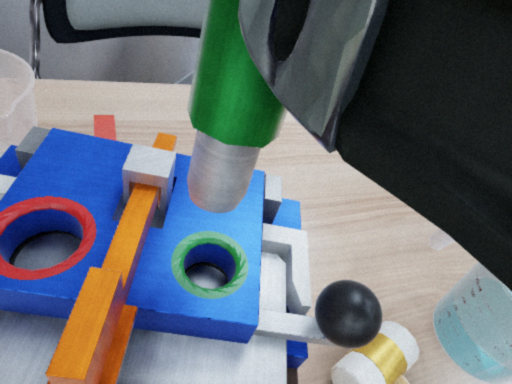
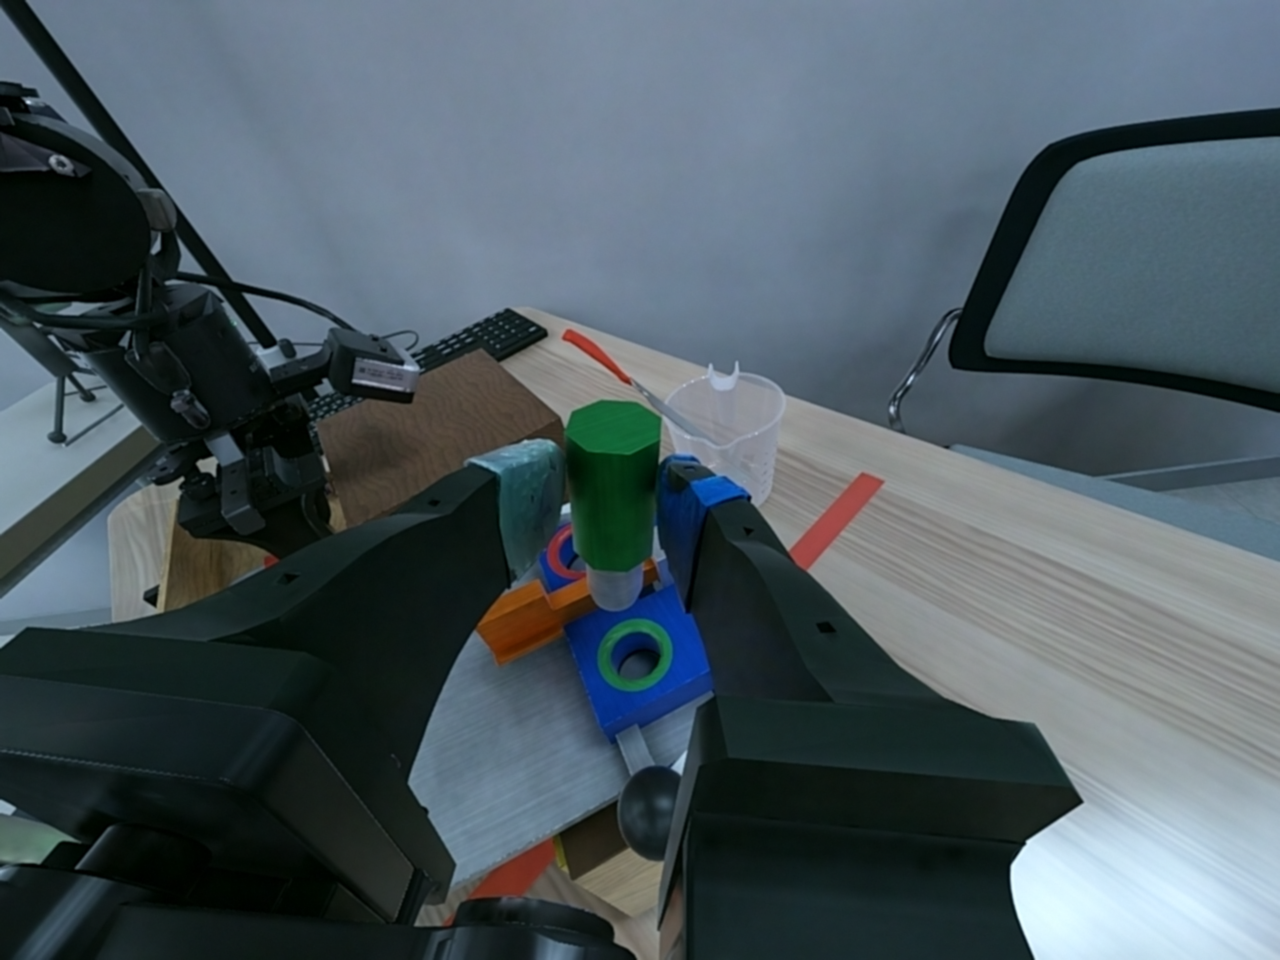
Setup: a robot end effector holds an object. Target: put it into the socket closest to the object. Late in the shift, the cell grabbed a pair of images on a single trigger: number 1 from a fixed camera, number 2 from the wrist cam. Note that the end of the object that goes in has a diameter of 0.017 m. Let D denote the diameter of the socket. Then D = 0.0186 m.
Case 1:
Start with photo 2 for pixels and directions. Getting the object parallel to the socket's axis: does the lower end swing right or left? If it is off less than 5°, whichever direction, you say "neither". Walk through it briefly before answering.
Lower end at (615,592)
50 mm back along its center line: (614,469)
If it were straight, that would be at (573,478)
The difference has a component of 41.9 px right
At about 4.03 px/mm, that's 41.9 / 4.03 = 10.4 mm
Its tail end leans asin(10.4 / 50) = 12° that way, so its lower end points left
=> right
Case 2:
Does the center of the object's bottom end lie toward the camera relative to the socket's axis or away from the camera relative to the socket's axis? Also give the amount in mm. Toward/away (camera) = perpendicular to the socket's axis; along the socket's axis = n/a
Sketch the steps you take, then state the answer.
Photo 2: lower end at (615,592), socket at (634,653)
Photo 1: lower end at (213,197), socket at (210,262)
Let g be the gap along the axis, d the offset away from photo 2's camera, and s the offset to the right in photo 2
s ≈ 0.9 mm
In photo 2 it looks 19.1 mm out along the axis: 0.49 g + 0.87 d = 19.1
In photo 1 it looks -4.0 mm across the axis (right is positive): -1.0 d - 0.02 s = -4.0
Solving: g = 31.9 mm, d = 4.0 mm
=> away, 4.0 mm
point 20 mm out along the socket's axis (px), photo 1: (220,228)
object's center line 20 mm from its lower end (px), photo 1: (229,136)
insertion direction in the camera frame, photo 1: [-0.23, 0.66, 0.71]
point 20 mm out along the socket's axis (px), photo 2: (623,623)
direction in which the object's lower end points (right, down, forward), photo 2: [-0.03, 0.77, 0.64]
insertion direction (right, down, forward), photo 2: [0.17, 0.72, 0.67]
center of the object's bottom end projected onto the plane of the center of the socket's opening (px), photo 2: (633,642)
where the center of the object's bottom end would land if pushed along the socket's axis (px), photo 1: (200,257)
